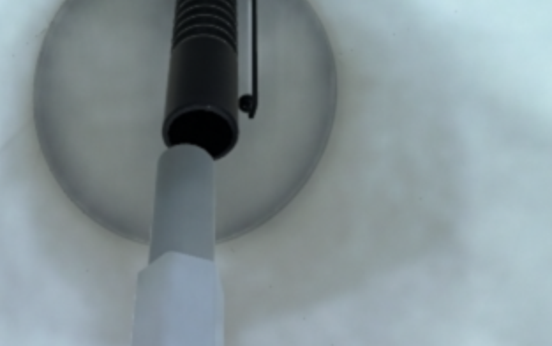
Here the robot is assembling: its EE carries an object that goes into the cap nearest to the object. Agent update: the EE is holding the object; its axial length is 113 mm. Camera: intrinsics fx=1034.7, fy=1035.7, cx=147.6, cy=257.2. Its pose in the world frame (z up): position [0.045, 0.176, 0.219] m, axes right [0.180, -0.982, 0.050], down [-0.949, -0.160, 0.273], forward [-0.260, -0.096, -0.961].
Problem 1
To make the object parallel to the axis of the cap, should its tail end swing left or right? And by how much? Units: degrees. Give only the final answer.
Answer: 0°

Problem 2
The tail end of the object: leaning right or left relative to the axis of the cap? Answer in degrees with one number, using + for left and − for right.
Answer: 0

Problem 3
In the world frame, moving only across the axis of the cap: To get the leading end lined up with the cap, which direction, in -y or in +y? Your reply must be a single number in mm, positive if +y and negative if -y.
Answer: -2.5

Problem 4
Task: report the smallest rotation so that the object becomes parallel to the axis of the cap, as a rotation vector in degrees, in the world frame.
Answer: [1, -8, 1]

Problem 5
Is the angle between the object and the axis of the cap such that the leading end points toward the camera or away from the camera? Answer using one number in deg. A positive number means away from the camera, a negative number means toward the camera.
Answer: +8

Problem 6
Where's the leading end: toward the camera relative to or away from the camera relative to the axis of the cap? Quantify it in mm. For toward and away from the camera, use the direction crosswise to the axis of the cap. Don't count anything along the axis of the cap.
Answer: toward, 3.3 mm

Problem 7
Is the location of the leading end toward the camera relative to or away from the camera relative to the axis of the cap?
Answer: toward

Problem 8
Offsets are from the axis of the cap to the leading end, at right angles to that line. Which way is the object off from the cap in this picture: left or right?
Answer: left

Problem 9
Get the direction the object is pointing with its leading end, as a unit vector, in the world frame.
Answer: [0.41, -0.03, -0.91]

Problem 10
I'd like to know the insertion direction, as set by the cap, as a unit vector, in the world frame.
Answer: [0.53, -0.01, -0.85]

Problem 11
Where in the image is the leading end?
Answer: [185, 169]

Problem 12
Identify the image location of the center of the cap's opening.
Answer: [200, 135]

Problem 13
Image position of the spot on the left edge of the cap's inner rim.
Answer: [167, 133]

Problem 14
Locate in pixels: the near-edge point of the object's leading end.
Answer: [186, 143]

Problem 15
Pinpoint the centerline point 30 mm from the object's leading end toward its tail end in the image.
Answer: [179, 301]

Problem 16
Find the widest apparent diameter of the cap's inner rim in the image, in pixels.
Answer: 64 px

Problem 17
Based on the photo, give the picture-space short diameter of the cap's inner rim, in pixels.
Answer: 49 px

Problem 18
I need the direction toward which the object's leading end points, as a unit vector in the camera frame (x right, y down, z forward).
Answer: [0.05, -0.63, 0.77]

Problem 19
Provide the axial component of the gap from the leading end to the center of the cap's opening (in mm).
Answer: 11.8 mm

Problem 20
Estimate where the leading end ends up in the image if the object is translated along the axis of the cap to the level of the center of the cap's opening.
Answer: [188, 118]

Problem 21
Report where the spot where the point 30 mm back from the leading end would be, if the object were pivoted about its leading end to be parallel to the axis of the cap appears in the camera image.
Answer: [176, 324]
